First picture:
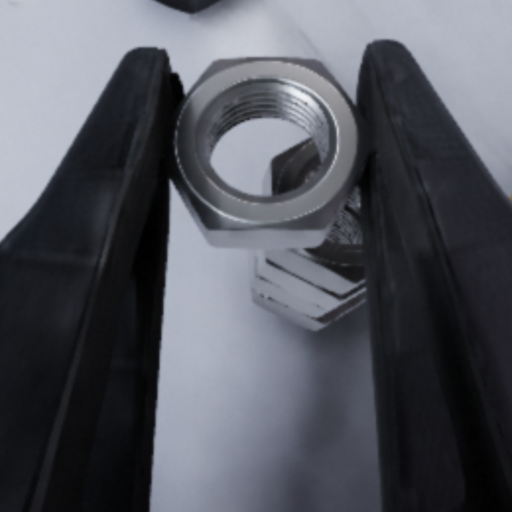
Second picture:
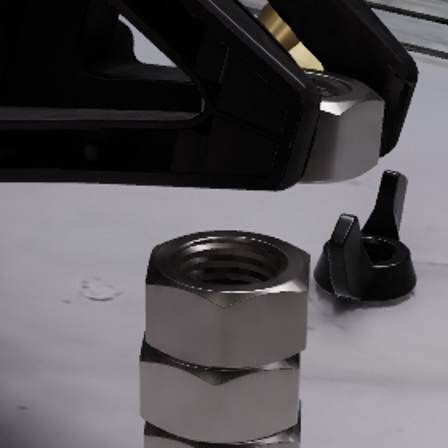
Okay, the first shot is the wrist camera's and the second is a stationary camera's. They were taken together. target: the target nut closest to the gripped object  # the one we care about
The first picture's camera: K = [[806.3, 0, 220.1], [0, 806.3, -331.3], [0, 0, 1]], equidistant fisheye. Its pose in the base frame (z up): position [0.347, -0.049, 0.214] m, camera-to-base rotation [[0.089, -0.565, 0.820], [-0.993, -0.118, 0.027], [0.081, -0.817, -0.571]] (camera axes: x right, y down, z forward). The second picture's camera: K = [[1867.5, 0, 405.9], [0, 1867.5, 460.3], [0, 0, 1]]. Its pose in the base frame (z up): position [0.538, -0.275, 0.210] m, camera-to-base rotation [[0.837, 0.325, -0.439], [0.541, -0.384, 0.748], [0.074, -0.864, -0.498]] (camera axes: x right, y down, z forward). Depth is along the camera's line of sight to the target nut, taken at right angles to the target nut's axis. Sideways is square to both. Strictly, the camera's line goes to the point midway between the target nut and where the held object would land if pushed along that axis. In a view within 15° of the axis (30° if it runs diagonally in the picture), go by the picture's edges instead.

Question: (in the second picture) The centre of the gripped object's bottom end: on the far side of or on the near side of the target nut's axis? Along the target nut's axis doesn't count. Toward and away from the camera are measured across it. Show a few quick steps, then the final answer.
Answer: The second picture: lower end at (288, 163), target nut at (231, 259)
The first picture: lower end at (265, 168), target nut at (351, 195)
Let g be the gap along the axis, d the offset away from the second picture's camera, and s the offset to the right in the second picture
s ≈ 7.8 mm
In the second picture it looks 14.6 mm out along the axis: 0.91 g + 0.41 d - 0.01 s = 14.6
In the first picture it looks -3.3 mm out along the axis: 0.37 g - 0.86 d + 0.34 s = -3.3
Solving: g = 10.9 mm, d = 11.6 mm
Answer: Far side
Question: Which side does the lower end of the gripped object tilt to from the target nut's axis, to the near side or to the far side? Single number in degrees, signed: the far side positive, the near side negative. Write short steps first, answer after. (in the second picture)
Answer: If it were straight, the gripped object would be seen about 69° from end-on
It's seen about 75° from end-on
Its rear end leans 75 - 69 = 6° to the far side, so its lower end points to the near side
Answer: -6
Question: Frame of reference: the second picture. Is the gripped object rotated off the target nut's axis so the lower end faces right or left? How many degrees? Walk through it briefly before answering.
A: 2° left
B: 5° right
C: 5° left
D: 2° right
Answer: Lower end at (288, 163)
10 mm back along its center line: (293, 96)
If it were straight, that would be at (291, 98)
The difference has a component of 2.9 px right
At about 6.84 px/mm, that's 2.9 / 6.84 = 0.4 mm
Its rear end leans asin(0.4 / 10) = 2° that way, so its lower end points left
Answer: A
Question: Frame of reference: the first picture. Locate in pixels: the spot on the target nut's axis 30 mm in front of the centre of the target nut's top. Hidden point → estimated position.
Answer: (406, 117)
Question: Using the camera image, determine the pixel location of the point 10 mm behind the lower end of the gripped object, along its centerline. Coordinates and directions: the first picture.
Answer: (266, 144)
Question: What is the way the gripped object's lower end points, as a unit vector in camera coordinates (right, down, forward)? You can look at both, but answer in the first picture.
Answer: [0.03, 0.81, 0.59]
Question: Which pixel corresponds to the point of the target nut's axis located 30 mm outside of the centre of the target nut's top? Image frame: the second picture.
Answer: (237, 59)
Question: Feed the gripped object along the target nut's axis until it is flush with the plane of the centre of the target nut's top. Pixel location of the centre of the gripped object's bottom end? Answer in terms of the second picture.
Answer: (285, 230)
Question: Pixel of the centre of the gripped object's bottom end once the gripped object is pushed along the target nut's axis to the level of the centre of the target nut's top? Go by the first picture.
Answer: (255, 192)
